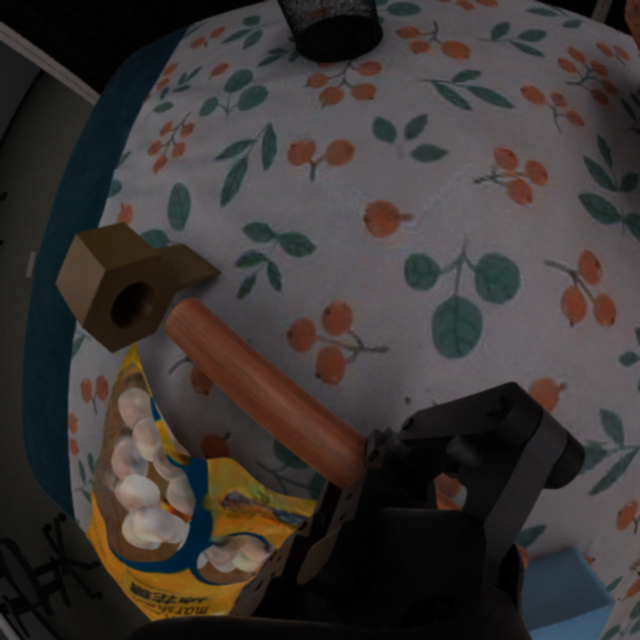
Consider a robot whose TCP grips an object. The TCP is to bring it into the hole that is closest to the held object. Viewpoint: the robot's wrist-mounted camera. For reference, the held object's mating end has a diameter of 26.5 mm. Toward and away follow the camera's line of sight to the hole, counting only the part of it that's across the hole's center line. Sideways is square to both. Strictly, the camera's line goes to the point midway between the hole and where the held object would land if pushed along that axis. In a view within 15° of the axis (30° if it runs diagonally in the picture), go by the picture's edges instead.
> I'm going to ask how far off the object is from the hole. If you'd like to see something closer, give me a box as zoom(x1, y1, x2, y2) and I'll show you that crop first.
zoom(80, 200, 330, 450)
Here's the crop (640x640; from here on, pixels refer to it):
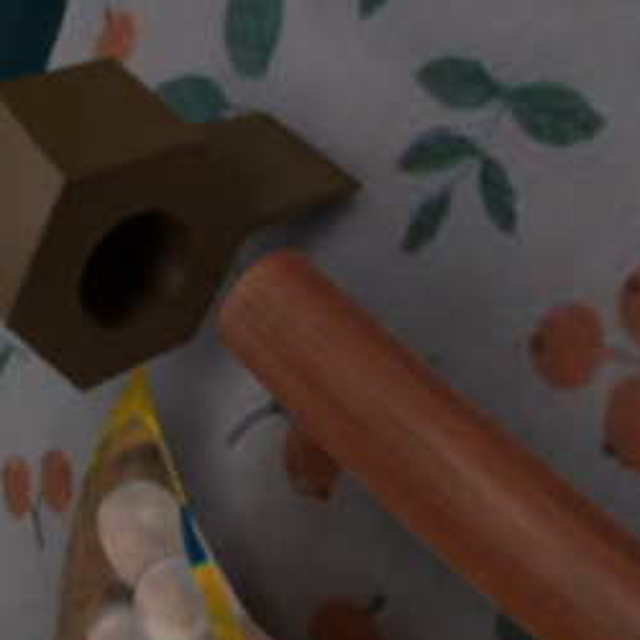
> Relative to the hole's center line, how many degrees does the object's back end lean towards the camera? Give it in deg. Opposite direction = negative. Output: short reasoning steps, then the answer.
If it were straight, the object would be seen about 54° from end-on
It's seen about 62° from end-on
Its back end leans 62 - 54 = 8° further from the camera, so its leading end points nearer to the camera
Final answer: -8
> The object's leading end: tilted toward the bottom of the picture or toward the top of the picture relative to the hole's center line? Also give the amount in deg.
1 degree up
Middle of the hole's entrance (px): (137, 271)
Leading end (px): (262, 297)
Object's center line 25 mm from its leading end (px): (342, 372)
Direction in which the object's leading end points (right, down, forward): [-0.78, -0.61, 0.15]
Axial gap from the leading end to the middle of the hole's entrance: 30.3 mm
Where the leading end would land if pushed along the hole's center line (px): (187, 225)
